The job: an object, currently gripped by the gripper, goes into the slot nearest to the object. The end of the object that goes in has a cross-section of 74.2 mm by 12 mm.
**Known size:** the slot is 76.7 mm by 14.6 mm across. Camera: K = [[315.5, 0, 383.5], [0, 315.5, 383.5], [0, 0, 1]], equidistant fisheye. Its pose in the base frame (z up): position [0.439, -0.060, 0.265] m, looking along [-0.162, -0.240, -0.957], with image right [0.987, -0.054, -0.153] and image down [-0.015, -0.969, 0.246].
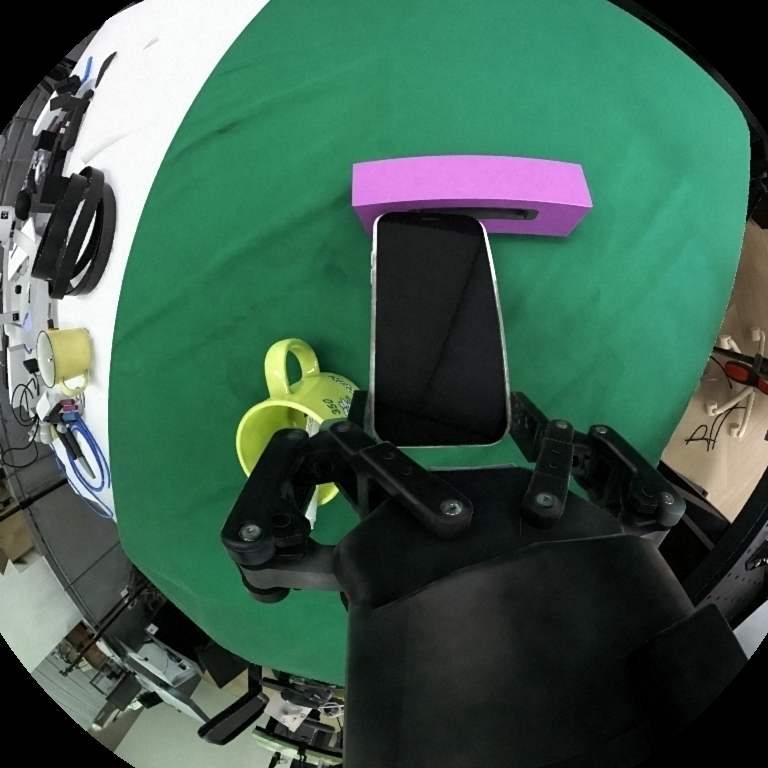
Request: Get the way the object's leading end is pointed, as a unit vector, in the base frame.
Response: [-0.01, 0.89, -0.46]

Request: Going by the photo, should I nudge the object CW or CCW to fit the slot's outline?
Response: Nudge it 9° CCW.

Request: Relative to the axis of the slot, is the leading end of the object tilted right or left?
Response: left

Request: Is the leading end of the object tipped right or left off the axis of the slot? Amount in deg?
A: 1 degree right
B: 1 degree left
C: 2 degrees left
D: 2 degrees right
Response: C

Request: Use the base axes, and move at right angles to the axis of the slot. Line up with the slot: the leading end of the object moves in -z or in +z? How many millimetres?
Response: +z, 0.7 mm

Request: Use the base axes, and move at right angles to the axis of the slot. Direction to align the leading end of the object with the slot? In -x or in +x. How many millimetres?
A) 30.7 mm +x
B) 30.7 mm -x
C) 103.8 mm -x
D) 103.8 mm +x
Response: A

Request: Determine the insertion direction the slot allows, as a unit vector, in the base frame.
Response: [0.00, 0.98, -0.22]

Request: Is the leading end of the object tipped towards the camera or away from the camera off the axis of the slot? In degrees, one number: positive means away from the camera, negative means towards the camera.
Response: 15

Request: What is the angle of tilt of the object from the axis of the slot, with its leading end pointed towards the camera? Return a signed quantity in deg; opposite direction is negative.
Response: -15

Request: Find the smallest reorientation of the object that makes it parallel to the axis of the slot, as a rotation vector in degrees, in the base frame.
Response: [15, 0, -1]

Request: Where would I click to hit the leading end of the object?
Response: (429, 216)

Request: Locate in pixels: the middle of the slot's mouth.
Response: (473, 213)

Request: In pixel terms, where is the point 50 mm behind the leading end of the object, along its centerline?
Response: (434, 276)

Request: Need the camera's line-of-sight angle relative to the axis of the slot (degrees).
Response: 61 degrees

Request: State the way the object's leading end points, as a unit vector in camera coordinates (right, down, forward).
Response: [0.01, -0.97, 0.23]

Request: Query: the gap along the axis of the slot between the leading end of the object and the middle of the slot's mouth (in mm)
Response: 2.0 mm
